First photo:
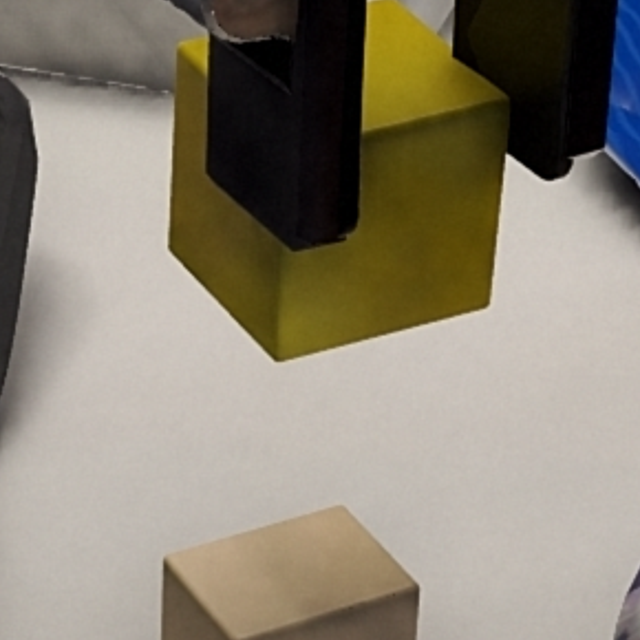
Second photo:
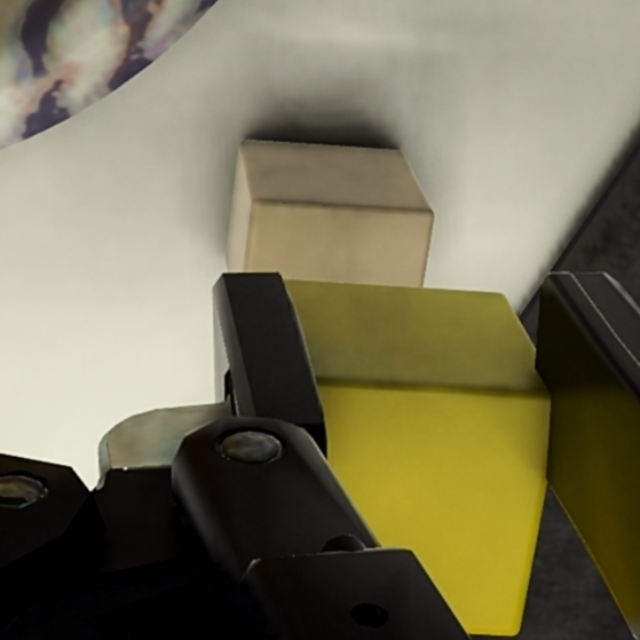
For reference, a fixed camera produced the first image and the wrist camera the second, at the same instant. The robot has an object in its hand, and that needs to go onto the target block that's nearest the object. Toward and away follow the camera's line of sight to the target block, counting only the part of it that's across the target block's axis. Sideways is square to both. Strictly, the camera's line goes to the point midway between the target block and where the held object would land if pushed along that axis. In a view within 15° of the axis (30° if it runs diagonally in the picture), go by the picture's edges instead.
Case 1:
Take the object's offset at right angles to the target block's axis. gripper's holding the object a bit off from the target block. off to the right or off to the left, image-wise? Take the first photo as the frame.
to the right
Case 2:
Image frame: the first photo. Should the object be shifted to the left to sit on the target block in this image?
Yes
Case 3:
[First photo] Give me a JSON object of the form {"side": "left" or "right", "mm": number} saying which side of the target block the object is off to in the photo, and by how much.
{"side": "right", "mm": 3.9}
